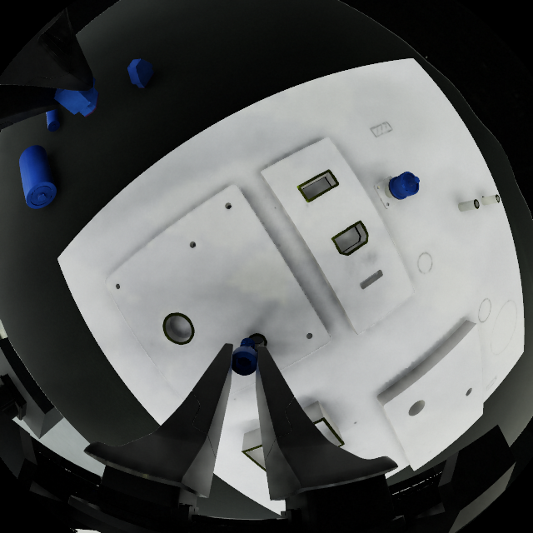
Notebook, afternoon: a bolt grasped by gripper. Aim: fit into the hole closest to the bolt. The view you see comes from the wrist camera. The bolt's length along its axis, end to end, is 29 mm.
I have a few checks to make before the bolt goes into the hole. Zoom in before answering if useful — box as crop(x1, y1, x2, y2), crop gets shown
crop(210, 300, 310, 400)
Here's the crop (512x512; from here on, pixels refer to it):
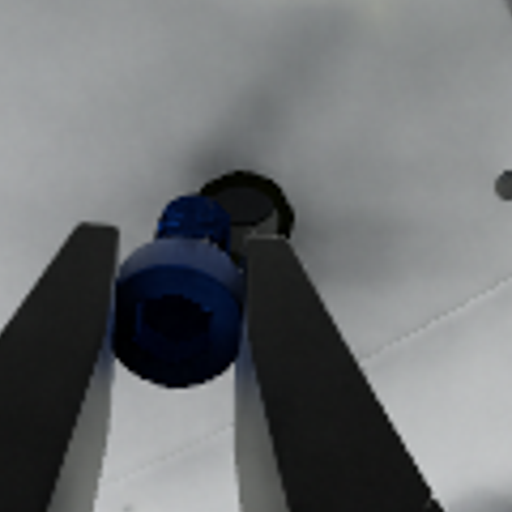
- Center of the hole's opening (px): (240, 221)
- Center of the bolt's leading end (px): (195, 226)
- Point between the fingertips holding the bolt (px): (168, 262)
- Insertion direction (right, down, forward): [0.00, -0.07, 1.00]
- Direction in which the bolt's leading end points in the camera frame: [-0.01, 0.00, 1.00]
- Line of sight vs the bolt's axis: 20°
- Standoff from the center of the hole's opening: 4.5 mm
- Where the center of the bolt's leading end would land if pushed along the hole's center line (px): (198, 211)

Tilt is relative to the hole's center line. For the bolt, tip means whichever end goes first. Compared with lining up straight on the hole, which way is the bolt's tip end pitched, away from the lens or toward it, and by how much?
Away from the lens, 4°

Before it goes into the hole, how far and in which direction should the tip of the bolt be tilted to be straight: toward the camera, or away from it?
4° toward the camera

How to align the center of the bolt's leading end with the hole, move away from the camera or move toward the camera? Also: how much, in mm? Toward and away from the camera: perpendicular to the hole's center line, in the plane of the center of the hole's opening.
Away, 0.5 mm
